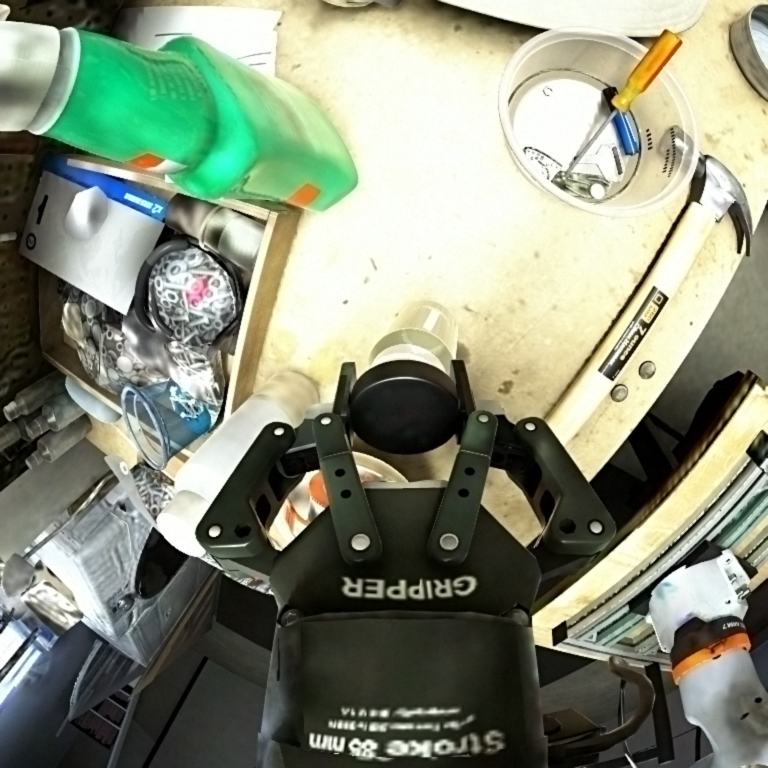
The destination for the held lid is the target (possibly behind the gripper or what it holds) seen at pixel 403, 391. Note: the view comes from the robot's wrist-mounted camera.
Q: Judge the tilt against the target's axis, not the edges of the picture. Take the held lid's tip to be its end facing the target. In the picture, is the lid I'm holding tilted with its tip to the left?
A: Yes
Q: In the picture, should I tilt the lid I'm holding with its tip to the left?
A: No
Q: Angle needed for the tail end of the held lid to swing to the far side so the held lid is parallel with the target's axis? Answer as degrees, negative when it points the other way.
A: -13
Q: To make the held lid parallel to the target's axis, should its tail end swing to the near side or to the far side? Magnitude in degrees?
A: 13° to the near side
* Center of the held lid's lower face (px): (405, 402)
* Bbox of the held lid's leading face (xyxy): [351, 359, 459, 438]
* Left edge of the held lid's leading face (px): (351, 391)
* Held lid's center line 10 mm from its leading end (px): (404, 418)
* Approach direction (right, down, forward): [0.20, -0.42, 0.88]
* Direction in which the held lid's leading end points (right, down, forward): [0.06, -0.66, 0.75]
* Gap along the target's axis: 9.5 mm
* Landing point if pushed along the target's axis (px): (408, 393)
